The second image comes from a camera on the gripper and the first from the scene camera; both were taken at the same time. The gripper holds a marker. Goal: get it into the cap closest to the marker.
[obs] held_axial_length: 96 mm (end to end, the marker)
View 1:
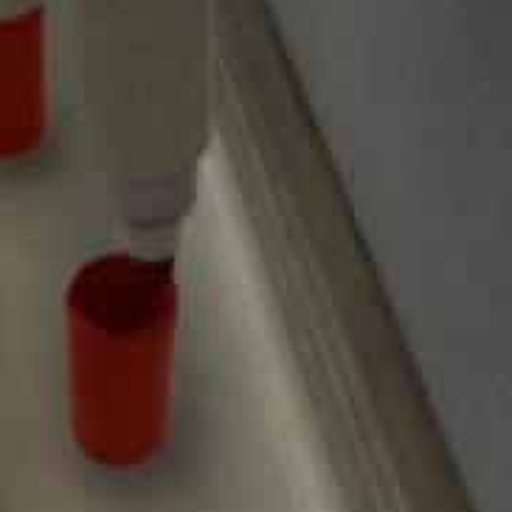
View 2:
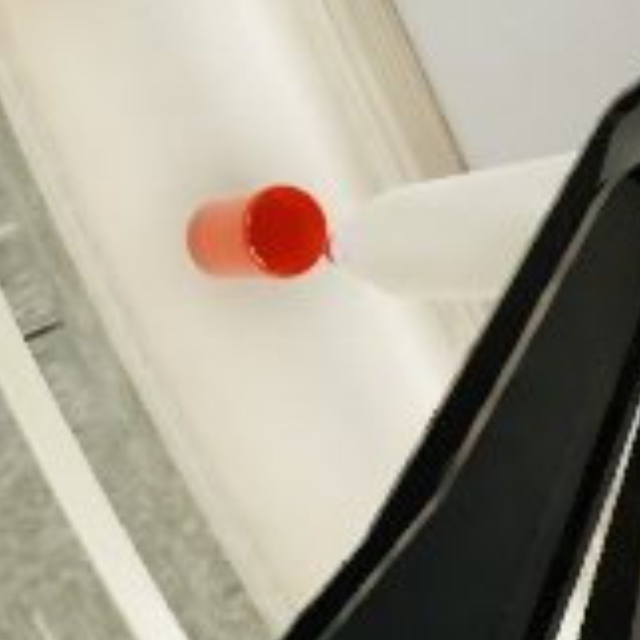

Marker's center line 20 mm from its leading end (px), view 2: (402, 243)
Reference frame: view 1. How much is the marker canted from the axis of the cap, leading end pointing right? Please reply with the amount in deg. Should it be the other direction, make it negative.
1
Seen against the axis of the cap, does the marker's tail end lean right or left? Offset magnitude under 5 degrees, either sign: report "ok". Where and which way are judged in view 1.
ok
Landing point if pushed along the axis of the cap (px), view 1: (154, 318)
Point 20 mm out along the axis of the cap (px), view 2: (356, 222)
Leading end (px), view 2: (329, 249)
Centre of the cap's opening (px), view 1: (122, 293)
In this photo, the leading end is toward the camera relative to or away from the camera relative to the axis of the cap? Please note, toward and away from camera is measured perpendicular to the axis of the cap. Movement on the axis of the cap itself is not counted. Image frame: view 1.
Toward
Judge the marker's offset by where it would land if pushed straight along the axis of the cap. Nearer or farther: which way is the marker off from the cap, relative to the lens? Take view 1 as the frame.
Nearer
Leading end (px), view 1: (154, 292)
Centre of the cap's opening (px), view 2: (286, 231)
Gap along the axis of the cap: 3.7 mm
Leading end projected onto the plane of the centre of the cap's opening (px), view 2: (317, 250)
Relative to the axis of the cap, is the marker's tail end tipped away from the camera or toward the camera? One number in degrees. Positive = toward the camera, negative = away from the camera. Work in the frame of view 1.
0
